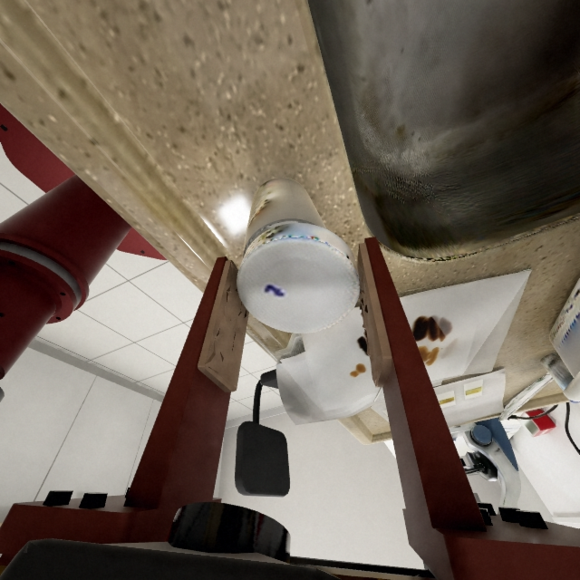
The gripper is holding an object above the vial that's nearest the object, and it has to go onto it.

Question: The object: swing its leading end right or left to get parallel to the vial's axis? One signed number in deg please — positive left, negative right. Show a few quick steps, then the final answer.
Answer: Leading end at (298, 276)
10 mm back along its center line: (297, 293)
If it were straight, that would be at (302, 295)
The difference has a component of 4.6 px left
At about 2.9 px/mm, that's 4.6 / 2.9 = 1.6 mm
Its rear end leans asin(1.6 / 10) = 9° that way, so its leading end points right
Answer: 9
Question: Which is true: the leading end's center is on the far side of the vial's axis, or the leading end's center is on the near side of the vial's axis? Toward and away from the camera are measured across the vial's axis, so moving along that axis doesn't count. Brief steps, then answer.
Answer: Leading end at (298, 276), vial at (289, 260)
Gap along the axis ≈ 14.6 mm
Pushed straight on, it lands at (294, 253)
Its miss has a component of 6.1 px to the near side
Scale that way ≈ 1.9 px/mm
Offset = 6.1 / 1.9 = 3.2 mm
Answer: near side
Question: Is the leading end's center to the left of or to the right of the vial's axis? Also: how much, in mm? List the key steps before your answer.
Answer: Leading end at (298, 276), vial at (289, 260)
Gap along the axis ≈ 14.6 mm
Pushed straight on, it lands at (294, 253)
Its miss has a component of 6.4 px right
Scale that way ≈ 2.36 px/mm
Offset = 6.4 / 2.36 = 2.7 mm
Answer: right, 2.7 mm
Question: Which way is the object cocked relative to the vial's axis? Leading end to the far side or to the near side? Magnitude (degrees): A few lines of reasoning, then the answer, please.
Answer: Leading end at (298, 276)
10 mm back along its center line: (297, 293)
If it were straight, that would be at (302, 295)
The difference has a component of 2.4 px to the near side
At about 2.01 px/mm, that's 2.4 / 2.01 = 1.2 mm
Its rear end leans asin(1.2 / 10) = 7° that way, so its leading end points to the far side
Answer: far side, 7 degrees
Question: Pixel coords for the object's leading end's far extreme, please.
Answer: (304, 316)
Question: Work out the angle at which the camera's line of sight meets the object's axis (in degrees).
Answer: 36 degrees
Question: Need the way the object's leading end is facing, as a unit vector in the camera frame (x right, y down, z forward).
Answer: [0.08, -0.62, 0.78]
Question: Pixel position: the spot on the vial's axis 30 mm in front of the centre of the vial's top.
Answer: (297, 314)
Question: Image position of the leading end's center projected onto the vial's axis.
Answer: (292, 283)
